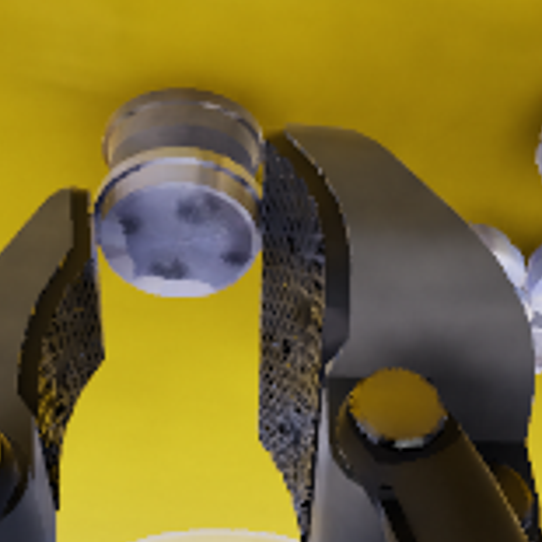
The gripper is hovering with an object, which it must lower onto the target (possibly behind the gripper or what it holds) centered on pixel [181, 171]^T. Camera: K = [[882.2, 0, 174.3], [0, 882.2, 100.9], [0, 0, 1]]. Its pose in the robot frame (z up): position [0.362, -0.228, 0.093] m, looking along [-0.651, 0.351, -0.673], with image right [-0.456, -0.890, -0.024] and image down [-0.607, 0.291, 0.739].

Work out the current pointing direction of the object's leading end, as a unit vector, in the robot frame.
[-0.20, 0.09, -0.98]
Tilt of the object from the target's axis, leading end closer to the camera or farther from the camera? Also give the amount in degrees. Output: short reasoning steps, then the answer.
If it were straight, the object would be seen about 55° from end-on
It's seen about 43° from end-on
Its tail end leans 55 - 43 = 12° closer to the camera, so its leading end points farther from the camera
=> farther, 12°
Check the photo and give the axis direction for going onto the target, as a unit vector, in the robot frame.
[0.00, 0.00, -1.00]
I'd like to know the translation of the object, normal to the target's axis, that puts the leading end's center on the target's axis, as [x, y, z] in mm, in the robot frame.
[-1.5, 0.7, 0.0]
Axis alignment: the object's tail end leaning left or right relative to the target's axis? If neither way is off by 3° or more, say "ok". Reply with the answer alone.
ok
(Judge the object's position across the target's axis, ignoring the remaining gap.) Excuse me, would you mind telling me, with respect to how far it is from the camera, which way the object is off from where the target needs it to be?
Too near the camera
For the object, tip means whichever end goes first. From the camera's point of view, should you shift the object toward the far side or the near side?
The far side
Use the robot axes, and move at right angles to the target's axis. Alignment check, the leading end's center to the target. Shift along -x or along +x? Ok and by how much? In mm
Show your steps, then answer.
Move right ≈ 0.1 mm, along [-0.46, -0.89, 0.00]
Move farther from the camera ≈ 1.7 mm, along [-0.89, 0.46, 0.00]
x: 0.1 × -0.46 + 1.7 × -0.89 = -1.6 mm
=> -x, 1.6 mm
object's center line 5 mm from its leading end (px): [179, 235]
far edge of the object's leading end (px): [178, 273]
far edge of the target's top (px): [180, 214]
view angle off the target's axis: 52°
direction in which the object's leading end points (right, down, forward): [0.04, -0.58, 0.82]
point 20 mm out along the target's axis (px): [179, 282]
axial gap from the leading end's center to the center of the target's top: 9.0 mm
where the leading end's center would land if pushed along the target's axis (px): [181, 165]
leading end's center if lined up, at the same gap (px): [180, 218]
